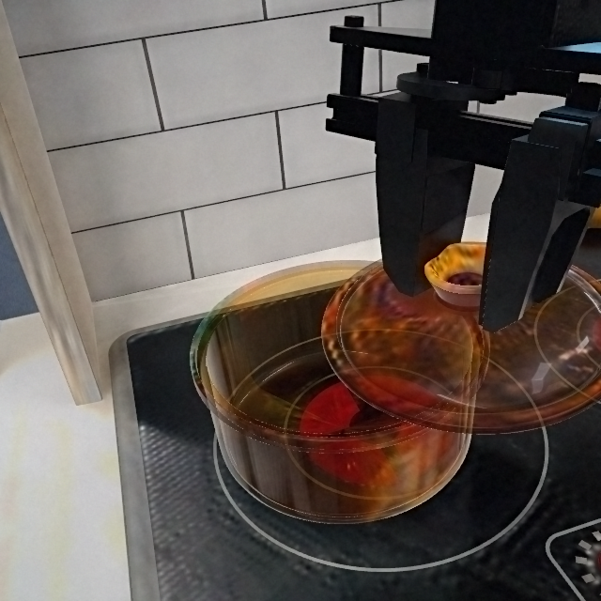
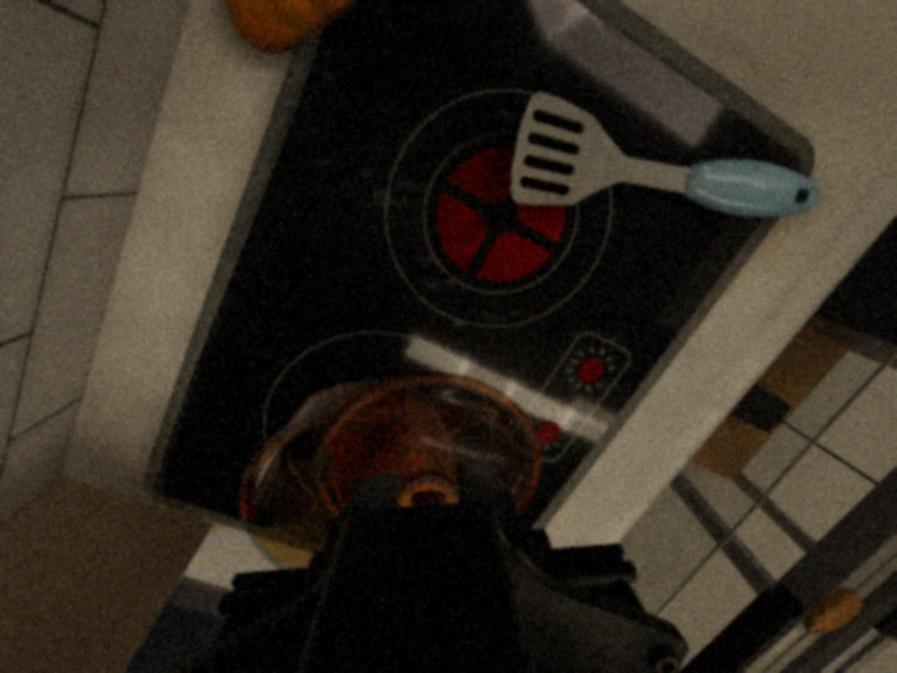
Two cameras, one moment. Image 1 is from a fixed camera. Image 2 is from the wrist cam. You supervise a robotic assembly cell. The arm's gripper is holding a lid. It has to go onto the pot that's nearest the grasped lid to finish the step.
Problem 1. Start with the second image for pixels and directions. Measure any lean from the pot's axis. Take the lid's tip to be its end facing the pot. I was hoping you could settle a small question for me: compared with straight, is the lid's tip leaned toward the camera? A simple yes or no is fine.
Yes

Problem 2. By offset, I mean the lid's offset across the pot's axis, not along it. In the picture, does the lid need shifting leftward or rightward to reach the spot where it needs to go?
It needs shifting leftward.

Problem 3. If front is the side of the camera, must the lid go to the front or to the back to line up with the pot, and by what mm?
To the back, 26.6 mm.
